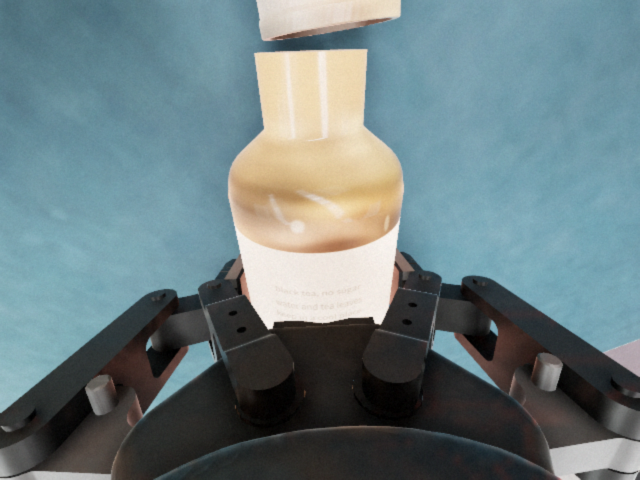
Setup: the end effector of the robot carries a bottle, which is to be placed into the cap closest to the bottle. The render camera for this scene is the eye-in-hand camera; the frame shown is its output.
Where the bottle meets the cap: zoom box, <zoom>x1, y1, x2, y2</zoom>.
<zoom>120, 0, 500, 380</zoom>
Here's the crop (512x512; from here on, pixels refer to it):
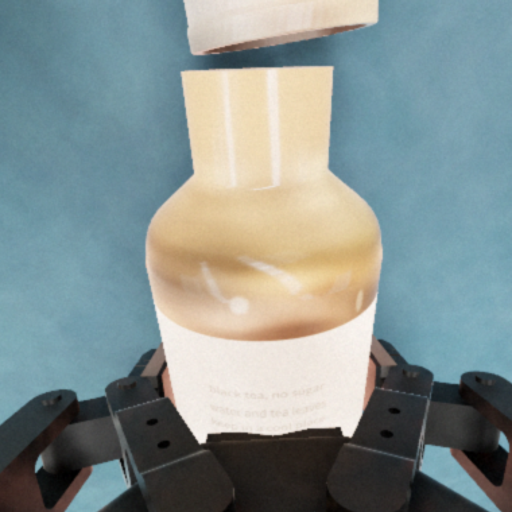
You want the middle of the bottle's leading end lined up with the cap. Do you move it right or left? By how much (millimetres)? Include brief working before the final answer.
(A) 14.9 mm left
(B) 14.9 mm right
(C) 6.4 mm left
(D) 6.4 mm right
Leading end at [257, 68], cap at [282, 39]
Gap along the axis ≈ 4.6 mm
Pushed straight in, it lands at [254, 43]
Its miss has a component of 28.7 px left
Scale that way ≈ 4.51 px/mm
Offset = 28.7 / 4.51 = 6.4 mm
=> D
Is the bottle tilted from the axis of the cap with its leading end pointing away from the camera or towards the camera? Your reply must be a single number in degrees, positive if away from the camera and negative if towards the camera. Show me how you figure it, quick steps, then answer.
If it were straight, the bottle would be seen about 90° from end-on
It's seen about 91° from end-on
Its back end leans 91 - 90 = 1° away from the camera, so its leading end points towards the camera
=> -1
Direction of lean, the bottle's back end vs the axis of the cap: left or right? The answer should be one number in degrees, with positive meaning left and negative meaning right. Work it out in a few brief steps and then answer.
Leading end at [257, 68]
50 mm back along its center line: [264, 269]
If it were straight, that would be at [282, 268]
The difference has a component of 18.1 px left
At about 3.36 px/mm, that's 18.1 / 3.36 = 5.4 mm
Its back end leans asin(5.4 / 50) = 6° that way, so its leading end points right
=> 6
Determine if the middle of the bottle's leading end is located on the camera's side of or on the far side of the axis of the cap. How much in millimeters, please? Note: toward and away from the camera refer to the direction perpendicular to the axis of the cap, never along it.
Can't tell exactly from this view: probably between 10.0 mm to the camera's side and 12.0 mm to the far side. A closer look or another angle would help.
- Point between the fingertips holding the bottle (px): [267, 355]
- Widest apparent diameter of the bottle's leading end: 151 px
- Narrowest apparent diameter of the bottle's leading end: 3 px
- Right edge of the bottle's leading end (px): [332, 66]
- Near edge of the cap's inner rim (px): [284, 34]
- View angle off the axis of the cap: 88°
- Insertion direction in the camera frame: [-0.13, -0.83, -0.55]
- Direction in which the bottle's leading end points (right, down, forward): [-0.03, -0.83, -0.56]
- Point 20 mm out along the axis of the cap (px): [291, 136]
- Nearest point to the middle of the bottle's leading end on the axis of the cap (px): [284, 64]
